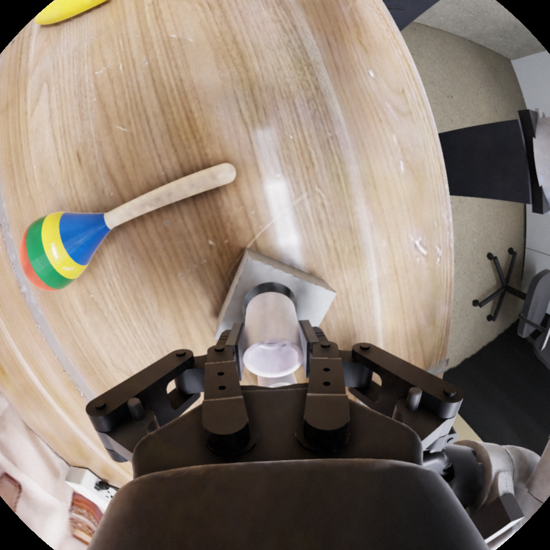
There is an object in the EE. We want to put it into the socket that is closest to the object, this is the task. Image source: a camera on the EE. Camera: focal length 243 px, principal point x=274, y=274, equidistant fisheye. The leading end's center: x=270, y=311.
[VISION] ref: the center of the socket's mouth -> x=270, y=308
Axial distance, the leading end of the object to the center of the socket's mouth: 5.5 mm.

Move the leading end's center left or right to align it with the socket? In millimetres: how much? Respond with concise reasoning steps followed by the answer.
Leading end at x=270, y=311, socket at x=270, y=308
Gap along the axis ≈ 5.5 mm
Pushed straight in, it lands at x=269, y=308
Its miss has a component of 0.2 px left
Scale that way ≈ 1.4 px/mm
Offset = 0.2 / 1.4 = 0.1 mm
Answer: Right, 0.1 mm

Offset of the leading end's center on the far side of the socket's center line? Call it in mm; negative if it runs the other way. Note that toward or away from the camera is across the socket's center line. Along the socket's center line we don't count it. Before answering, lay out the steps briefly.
Leading end at x=270, y=311, socket at x=270, y=308
Gap along the axis ≈ 5.5 mm
Pushed straight in, it lands at x=269, y=308
Its miss has a component of 0.1 px to the far side
Scale that way ≈ 1.26 px/mm
Offset = 0.1 / 1.26 = 0.1 mm
Answer: 0.1

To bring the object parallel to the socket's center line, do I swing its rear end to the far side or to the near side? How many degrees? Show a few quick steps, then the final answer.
Leading end at x=270, y=311
30 mm back along its center line: x=272, y=342
If it were straight, that would be at x=276, y=334
The difference has a component of 8.0 px to the far side
At about 1.41 px/mm, that's 8.0 / 1.41 = 5.7 mm
Its rear end leans asin(5.7 / 30) = 11° that way, so its leading end points to the near side
Answer: Near side, 11°

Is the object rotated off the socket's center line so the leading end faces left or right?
Right
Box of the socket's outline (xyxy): [242, 282, 297, 332]
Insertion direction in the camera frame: [-0.14, -0.30, 0.95]
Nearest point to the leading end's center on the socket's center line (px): x=270, y=311
